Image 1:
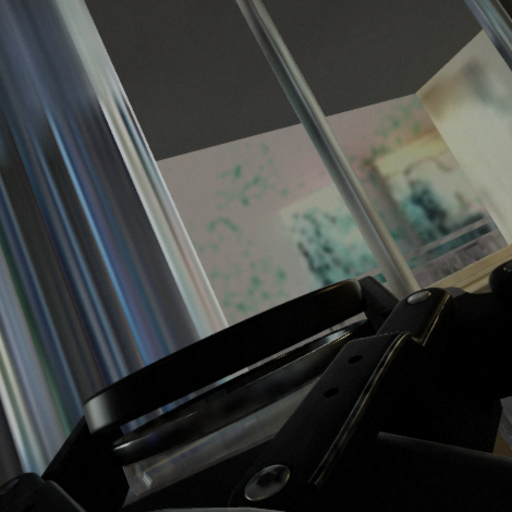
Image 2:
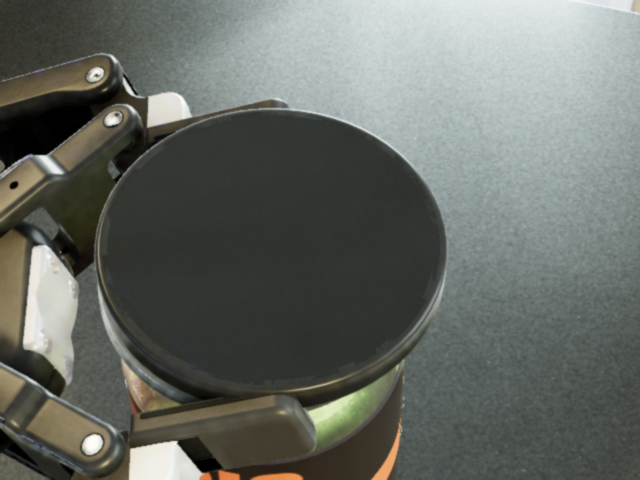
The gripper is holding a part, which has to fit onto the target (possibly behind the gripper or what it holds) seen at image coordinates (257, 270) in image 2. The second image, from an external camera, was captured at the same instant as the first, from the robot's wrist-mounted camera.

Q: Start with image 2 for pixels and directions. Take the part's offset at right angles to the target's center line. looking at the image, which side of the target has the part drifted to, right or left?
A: right

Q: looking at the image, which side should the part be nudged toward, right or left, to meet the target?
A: left
